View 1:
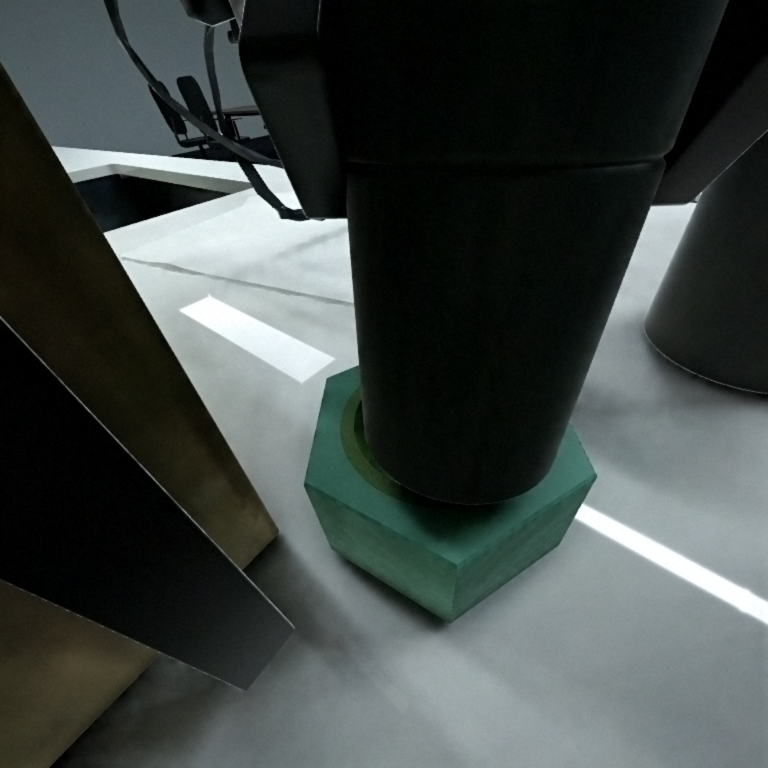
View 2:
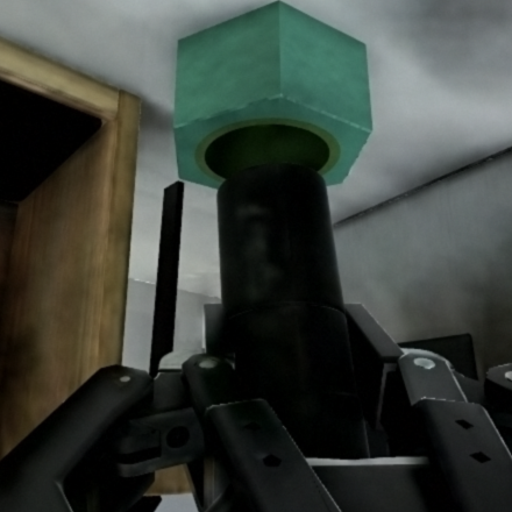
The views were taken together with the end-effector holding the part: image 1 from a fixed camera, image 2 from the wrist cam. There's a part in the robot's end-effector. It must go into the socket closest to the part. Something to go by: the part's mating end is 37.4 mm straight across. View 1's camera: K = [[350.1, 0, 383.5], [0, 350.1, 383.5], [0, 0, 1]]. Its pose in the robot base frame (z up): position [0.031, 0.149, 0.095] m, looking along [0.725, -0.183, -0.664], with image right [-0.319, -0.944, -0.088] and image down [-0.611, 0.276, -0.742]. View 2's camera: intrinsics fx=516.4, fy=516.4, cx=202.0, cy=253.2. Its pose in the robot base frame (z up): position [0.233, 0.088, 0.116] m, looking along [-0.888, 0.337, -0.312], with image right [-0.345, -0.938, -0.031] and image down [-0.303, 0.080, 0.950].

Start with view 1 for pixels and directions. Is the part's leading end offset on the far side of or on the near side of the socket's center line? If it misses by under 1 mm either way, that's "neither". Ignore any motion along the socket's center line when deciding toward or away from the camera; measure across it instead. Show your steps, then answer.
View 1: leading end at (456, 427), socket at (438, 416)
View 2: leading end at (270, 192), socket at (266, 158)
Let g be the gap along the axis, d the offset away from view 1's camera, and s the offset to the right in view 1
s ≈ 4.0 mm
In view 1 it looks -2.0 mm out along the axis: 0.68 g + 0.74 d - 0.03 s = -2.0
In view 2 it looks 11.7 mm out along the axis: 0.88 g - 0.46 d + 0.12 s = 11.7
Solving: g = 7.7 mm, d = -9.6 mm
Final answer: Near side

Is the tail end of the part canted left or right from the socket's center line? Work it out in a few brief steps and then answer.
Leading end at (456, 427)
50 mm back along its center line: (495, 121)
If it were straight, that would be at (478, 125)
The difference has a component of 19.7 px right
At about 9.04 px/mm, that's 19.7 / 9.04 = 2.2 mm
Its tail end leans asin(2.2 / 50) = 3° that way, so its leading end points left
Final answer: Right

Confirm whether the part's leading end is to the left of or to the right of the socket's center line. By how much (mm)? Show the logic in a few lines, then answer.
Leading end at (456, 427), socket at (438, 416)
Gap along the axis ≈ 7.7 mm
Pushed straight in, it lands at (454, 450)
Its miss has a component of 17.8 px right
Scale that way ≈ 4.43 px/mm
Offset = 17.8 / 4.43 = 4.0 mm
Final answer: 4.0 mm right

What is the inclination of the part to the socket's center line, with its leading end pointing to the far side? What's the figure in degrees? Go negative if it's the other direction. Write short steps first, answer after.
If it were straight, the part would be seen about 41° from end-on
It's seen about 48° from end-on
Its tail end leans 48 - 41 = 7° to the far side, so its leading end points to the near side
Final answer: -7

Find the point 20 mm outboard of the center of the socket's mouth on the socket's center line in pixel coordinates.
(439, 349)

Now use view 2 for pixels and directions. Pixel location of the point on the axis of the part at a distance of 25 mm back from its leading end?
(277, 259)

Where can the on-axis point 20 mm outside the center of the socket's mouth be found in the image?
(266, 214)

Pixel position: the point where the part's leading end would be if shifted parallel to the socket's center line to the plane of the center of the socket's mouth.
(270, 172)

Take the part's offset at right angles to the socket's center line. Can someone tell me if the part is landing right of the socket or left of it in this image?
It's landing right of it.

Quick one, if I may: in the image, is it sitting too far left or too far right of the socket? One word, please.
right
